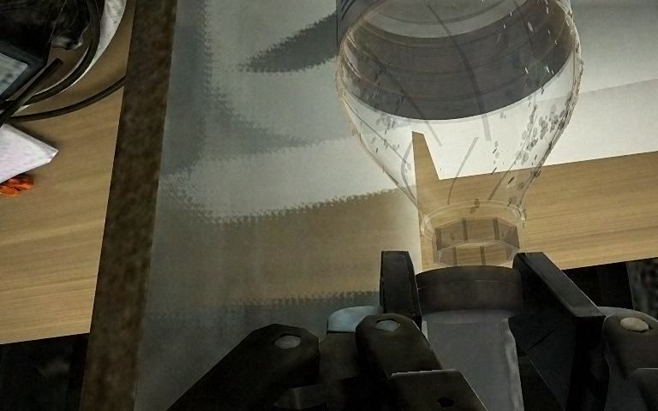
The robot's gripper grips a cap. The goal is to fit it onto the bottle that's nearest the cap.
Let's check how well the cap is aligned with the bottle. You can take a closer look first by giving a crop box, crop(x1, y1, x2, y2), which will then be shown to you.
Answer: crop(390, 160, 570, 340)
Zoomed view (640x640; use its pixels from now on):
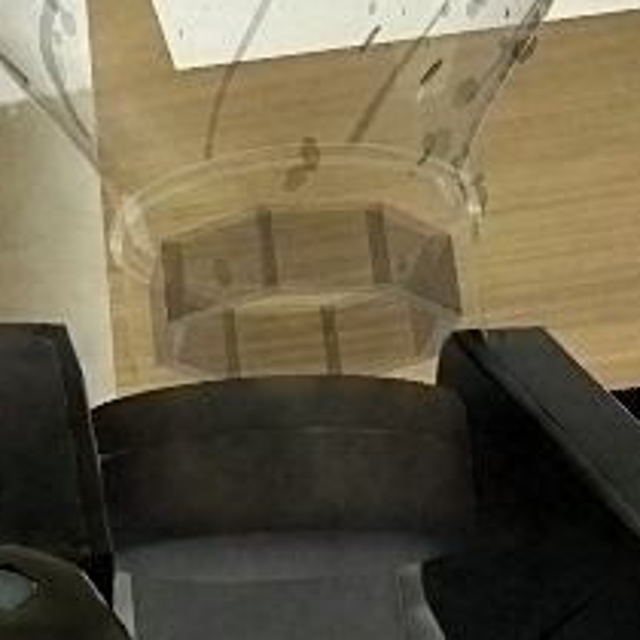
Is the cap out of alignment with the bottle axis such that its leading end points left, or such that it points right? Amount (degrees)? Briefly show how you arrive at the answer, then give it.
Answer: Leading end at (265, 416)
10 mm back along its center line: (277, 562)
If it were straight, that would be at (280, 558)
The difference has a component of 3.6 px left
At about 15.25 px/mm, that's 3.6 / 15.25 = 0.2 mm
Its back end leans asin(0.2 / 10) = 1° that way, so its leading end points right
Answer: right, 1 degree
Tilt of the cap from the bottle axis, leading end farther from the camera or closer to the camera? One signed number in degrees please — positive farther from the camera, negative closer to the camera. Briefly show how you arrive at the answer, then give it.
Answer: Leading end at (265, 416)
10 mm back along its center line: (277, 562)
If it were straight, that would be at (280, 558)
The difference has a component of 5.1 px farther from the camera
At about 4.03 px/mm, that's 5.1 / 4.03 = 1.3 mm
Its back end leans asin(1.3 / 10) = 7° that way, so its leading end points closer to the camera
Answer: -7
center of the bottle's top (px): (305, 340)
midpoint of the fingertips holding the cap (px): (246, 446)
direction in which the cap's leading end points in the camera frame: [-0.02, -0.95, 0.31]
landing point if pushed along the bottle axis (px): (257, 346)
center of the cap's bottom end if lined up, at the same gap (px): (313, 410)
